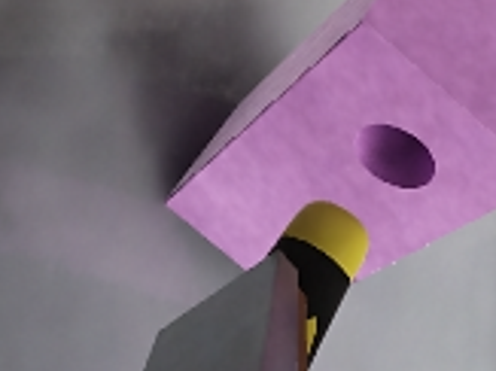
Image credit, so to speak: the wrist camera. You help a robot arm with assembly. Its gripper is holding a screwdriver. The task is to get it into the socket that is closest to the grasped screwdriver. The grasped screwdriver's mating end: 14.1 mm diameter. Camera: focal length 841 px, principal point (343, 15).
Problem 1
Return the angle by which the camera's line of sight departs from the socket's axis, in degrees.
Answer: 51°
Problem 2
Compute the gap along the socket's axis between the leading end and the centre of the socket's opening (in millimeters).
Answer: 14 mm
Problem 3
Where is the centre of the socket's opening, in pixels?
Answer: (394, 157)
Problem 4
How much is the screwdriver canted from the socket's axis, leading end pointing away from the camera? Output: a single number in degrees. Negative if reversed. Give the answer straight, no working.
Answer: -14
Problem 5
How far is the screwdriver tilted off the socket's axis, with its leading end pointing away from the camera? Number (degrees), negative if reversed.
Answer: -14
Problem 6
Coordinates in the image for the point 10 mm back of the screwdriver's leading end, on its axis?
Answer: (312, 265)
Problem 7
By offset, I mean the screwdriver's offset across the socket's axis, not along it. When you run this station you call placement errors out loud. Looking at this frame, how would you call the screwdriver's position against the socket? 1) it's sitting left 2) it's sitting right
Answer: 1
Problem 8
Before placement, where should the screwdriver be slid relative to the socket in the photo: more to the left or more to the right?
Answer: It should be slid more to the right.
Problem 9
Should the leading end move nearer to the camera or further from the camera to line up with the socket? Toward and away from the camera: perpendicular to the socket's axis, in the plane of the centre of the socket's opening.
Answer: nearer
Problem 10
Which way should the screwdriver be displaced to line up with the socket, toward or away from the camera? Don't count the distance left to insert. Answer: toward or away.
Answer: toward
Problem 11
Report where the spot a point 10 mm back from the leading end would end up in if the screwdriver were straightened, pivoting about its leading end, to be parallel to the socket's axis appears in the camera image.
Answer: (317, 261)
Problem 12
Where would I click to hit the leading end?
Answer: (343, 214)
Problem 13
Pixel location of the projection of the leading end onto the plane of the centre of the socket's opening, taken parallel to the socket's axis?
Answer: (375, 155)
